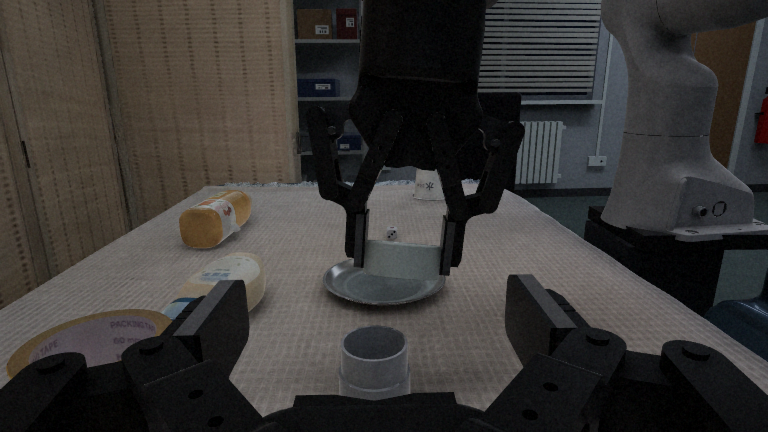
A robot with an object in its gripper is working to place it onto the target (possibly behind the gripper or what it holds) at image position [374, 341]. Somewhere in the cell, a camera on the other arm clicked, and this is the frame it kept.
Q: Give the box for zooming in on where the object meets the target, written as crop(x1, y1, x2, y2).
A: crop(310, 242, 500, 432)
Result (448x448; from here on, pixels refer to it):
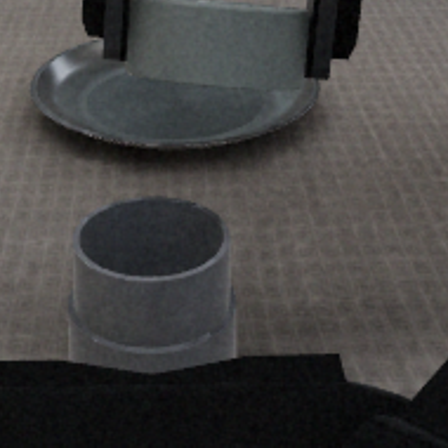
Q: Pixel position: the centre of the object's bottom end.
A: [214, 78]
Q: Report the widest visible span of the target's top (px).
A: 157 px
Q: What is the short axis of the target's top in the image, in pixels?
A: 83 px
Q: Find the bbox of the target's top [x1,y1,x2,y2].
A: [72, 196, 228, 280]
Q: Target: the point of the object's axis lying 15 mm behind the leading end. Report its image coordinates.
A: [218, 26]
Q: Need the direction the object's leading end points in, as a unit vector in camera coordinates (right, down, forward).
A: [-0.09, 1.00, -0.04]
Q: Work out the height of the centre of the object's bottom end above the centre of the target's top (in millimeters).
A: 41.5 mm
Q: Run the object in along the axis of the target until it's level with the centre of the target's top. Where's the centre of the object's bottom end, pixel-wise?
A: [213, 207]
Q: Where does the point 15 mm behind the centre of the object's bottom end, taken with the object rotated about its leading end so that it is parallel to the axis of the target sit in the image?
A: [214, 29]
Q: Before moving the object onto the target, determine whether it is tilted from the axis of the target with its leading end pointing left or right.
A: left
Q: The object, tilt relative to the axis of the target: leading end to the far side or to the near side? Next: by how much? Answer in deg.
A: near side, 18 degrees
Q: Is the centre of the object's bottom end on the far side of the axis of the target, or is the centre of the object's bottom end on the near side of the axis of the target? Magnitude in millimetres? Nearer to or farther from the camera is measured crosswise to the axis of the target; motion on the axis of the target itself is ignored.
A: far side, 15.4 mm
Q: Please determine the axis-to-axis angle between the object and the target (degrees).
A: 18 degrees
